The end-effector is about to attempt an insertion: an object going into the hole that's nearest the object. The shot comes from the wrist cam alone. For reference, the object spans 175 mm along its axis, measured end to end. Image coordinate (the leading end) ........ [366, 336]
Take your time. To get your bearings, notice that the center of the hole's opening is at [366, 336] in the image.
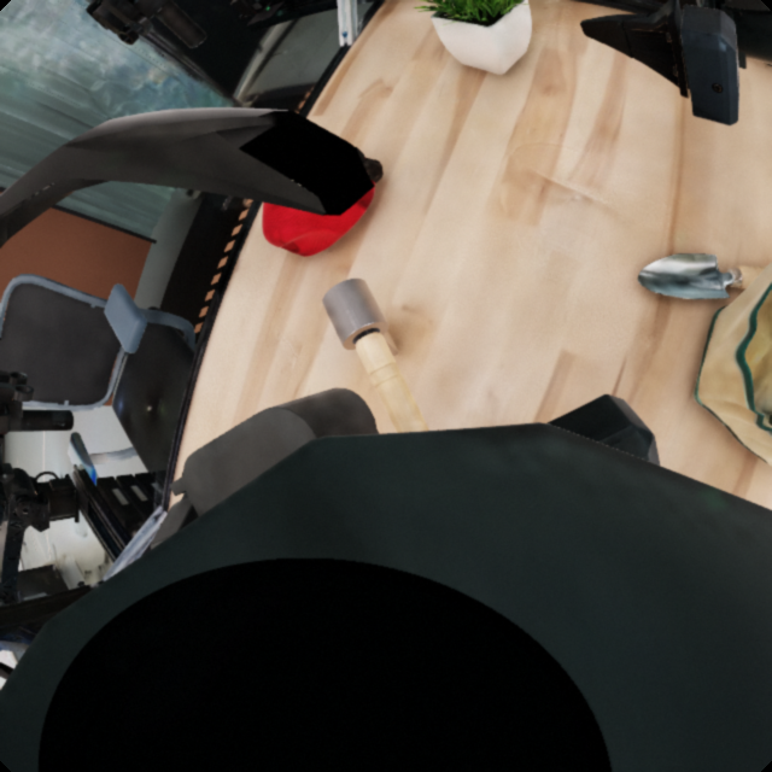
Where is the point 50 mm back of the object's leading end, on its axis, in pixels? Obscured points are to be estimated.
[407, 417]
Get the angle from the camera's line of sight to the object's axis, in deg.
80°
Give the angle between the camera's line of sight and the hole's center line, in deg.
68°
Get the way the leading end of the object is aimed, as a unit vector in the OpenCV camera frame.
[-0.45, -0.89, 0.04]
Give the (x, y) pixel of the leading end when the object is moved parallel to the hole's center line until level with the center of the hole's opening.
[362, 328]
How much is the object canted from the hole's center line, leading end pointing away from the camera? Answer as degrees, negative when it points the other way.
-11
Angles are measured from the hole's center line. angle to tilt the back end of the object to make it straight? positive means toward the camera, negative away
+11°
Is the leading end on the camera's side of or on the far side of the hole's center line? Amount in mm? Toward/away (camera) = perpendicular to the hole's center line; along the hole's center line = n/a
camera's side, 12.7 mm
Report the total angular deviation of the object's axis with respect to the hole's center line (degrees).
11°
